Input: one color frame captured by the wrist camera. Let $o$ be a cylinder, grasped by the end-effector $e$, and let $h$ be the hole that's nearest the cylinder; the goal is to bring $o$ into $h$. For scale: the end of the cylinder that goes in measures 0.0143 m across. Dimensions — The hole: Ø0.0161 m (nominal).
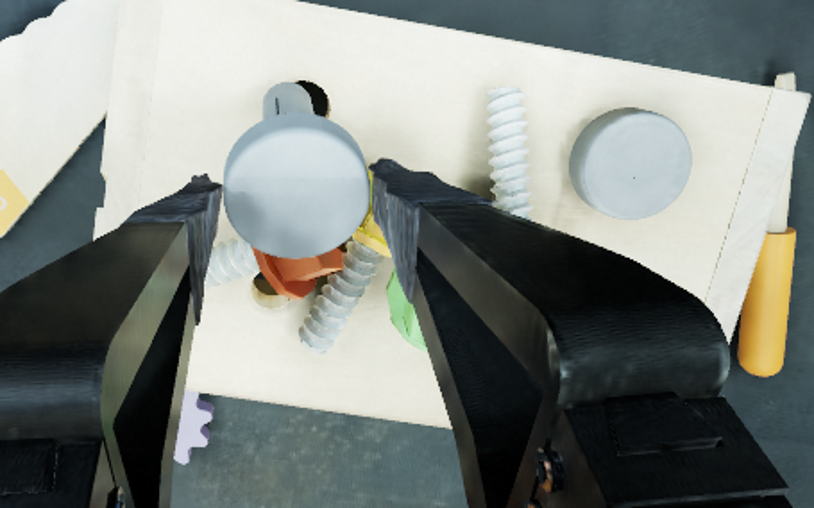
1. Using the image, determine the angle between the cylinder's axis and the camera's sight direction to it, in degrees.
22°
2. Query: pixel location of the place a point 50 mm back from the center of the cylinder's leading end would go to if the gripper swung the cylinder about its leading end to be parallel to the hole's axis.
(285, 124)
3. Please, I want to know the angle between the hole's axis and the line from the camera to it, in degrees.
5°
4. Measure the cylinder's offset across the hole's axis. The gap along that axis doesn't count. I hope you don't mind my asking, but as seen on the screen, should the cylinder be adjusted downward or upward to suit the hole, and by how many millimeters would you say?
Downward, 1 mm
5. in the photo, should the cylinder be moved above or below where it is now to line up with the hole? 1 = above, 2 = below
2
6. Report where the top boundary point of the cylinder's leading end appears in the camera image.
(286, 81)
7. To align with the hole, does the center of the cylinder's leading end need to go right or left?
Right
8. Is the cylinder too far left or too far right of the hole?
left
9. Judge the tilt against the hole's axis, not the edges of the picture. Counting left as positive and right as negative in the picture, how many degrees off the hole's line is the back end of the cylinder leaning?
-3°
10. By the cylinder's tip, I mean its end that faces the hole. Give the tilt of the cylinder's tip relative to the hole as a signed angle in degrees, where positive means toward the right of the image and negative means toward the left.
-3°
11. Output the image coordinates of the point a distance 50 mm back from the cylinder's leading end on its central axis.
(296, 188)
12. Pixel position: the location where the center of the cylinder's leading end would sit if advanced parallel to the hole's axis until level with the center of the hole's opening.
(286, 103)
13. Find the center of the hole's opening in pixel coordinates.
(302, 108)
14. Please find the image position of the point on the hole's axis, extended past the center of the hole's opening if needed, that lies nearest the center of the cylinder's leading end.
(303, 109)
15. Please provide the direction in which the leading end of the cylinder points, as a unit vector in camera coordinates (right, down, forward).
[-0.07, -0.50, 0.87]
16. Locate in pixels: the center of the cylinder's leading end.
(286, 104)
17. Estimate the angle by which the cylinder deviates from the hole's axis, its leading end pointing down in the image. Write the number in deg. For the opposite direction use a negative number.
-17
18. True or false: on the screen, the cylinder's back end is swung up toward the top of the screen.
False
